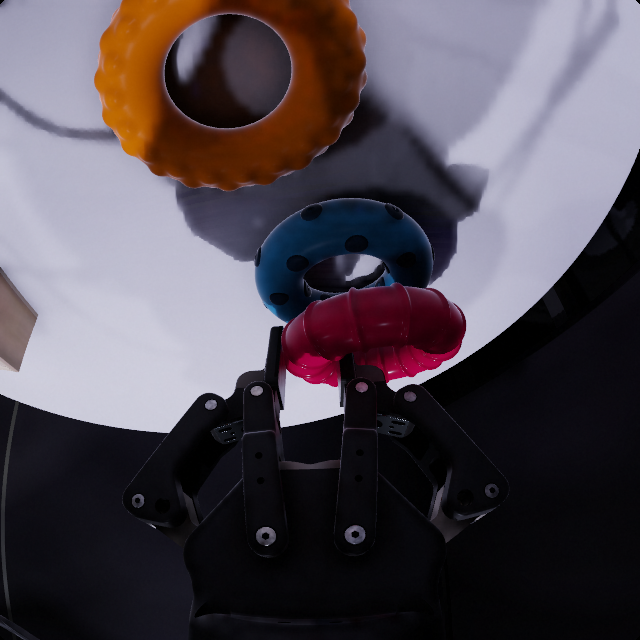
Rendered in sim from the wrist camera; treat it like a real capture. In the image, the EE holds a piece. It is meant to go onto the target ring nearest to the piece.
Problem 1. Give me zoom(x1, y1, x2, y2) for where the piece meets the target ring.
zoom(200, 150, 510, 460)
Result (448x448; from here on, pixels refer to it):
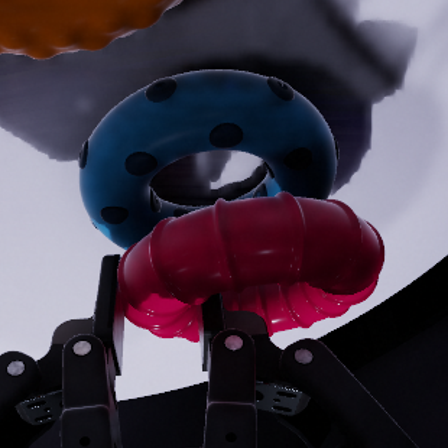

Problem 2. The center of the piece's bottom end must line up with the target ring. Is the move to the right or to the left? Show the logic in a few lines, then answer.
Leading end at (246, 246), target ring at (215, 212)
Gap along the axis ≈ 7.7 mm
Pushed straight on, it lands at (242, 228)
Its miss has a component of 23.6 px to the right
Scale that way ≈ 2.77 px/mm
Offset = 23.6 / 2.77 = 8.5 mm
Answer: left

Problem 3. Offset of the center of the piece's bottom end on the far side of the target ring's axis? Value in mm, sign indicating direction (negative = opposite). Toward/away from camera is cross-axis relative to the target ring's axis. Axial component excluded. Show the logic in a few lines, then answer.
Leading end at (246, 246), target ring at (215, 212)
Gap along the axis ≈ 7.7 mm
Pushed straight on, it lands at (242, 228)
Its miss has a component of 21.1 px further from the camera
Scale that way ≈ 1.58 px/mm
Offset = 21.1 / 1.58 = 13.4 mm
Answer: +13.4

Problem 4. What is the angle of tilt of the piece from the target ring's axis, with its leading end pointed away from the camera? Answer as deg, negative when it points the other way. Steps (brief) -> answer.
If it were straight, the piece would be seen about 59° from end-on
It's seen about 67° from end-on
Its tail end leans 67 - 59 = 8° further from the camera, so its leading end points nearer to the camera
Answer: -8

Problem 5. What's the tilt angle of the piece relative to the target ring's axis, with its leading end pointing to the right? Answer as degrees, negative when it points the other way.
+2

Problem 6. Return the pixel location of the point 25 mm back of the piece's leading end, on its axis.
(255, 312)

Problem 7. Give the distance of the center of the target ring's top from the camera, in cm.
15.6 cm

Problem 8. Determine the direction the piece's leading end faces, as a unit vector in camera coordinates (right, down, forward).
[-0.08, -0.91, 0.41]

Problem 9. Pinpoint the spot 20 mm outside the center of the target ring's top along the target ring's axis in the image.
(223, 261)

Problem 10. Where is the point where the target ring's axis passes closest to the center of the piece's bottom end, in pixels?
(218, 230)

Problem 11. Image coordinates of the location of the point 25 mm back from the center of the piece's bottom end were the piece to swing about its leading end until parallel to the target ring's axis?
(257, 308)
